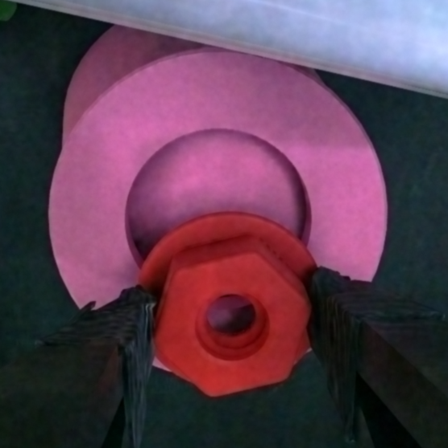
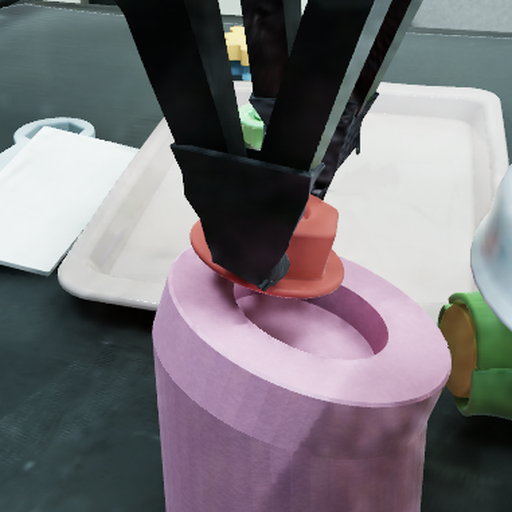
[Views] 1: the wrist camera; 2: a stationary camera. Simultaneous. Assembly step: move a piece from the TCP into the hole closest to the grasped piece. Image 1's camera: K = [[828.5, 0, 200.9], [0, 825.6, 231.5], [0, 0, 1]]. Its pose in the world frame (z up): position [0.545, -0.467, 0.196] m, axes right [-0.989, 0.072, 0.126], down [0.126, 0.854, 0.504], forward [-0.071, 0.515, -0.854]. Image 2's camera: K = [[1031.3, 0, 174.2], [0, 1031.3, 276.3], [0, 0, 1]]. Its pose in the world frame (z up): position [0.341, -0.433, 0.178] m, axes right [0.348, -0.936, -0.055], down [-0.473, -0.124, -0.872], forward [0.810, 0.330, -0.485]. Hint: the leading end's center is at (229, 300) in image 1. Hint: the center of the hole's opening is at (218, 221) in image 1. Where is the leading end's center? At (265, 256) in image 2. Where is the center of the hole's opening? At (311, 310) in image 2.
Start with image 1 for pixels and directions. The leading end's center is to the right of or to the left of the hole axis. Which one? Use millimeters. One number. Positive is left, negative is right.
-0.3
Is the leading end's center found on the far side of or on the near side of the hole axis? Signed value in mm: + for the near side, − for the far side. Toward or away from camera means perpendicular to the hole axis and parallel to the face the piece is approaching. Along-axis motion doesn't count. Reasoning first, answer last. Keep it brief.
Image 1: leading end at (229, 300), hole at (218, 221)
Image 2: leading end at (265, 256), hole at (311, 310)
Let g be the gap along the axis, d the offset away from image 1's camera, and s the offset to the right in image 1
s ≈ 0.3 mm
In image 1 it looks 14.7 mm out along the axis: 0.23 g + 0.97 d = 14.7
In image 2 it looks 7.2 mm out along the axis: 0.88 g + 0.01 d - 0.47 s = 7.2
Solving: g = 8.2 mm, d = 13.2 mm
So: -13.2
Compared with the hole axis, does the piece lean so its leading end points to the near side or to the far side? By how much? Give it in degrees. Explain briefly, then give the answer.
Leading end at (229, 300)
10 mm back along its center line: (231, 320)
If it were straight, that would be at (231, 319)
The difference has a component of 1.5 px to the far side
At about 5.47 px/mm, that's 1.5 / 5.47 = 0.3 mm
Its tail end leans asin(0.3 / 10) = 2° that way, so its leading end points to the near side
So: 2 degrees to the near side
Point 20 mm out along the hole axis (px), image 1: (221, 248)
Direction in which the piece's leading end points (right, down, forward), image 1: [-0.01, -0.26, 0.97]
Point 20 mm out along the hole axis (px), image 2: (342, 232)
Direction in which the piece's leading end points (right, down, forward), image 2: [-0.23, 0.85, 0.48]
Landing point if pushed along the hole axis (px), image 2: (254, 288)
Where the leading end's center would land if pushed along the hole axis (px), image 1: (227, 287)
